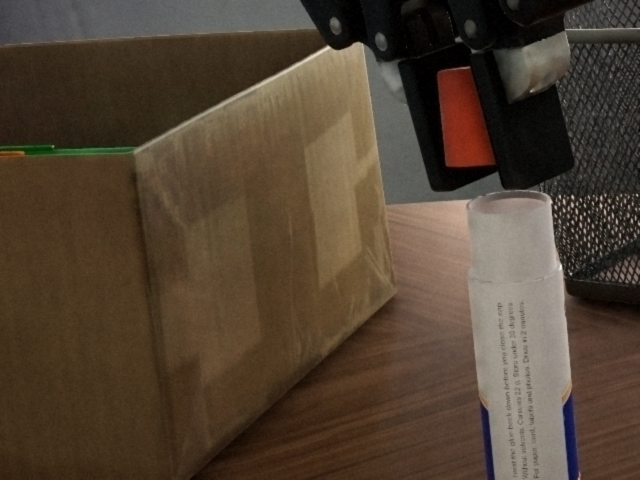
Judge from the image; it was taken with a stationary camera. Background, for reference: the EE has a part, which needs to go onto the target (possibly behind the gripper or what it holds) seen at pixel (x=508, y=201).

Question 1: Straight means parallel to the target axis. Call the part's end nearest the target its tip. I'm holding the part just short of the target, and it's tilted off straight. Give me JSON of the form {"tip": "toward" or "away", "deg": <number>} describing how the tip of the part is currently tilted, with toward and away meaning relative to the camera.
{"tip": "toward", "deg": 11}

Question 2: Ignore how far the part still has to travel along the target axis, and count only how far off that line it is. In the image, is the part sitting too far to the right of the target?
No

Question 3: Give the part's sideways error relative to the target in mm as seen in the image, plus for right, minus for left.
-2.6 mm

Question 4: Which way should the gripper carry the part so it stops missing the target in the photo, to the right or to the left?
It should carry it to the right.
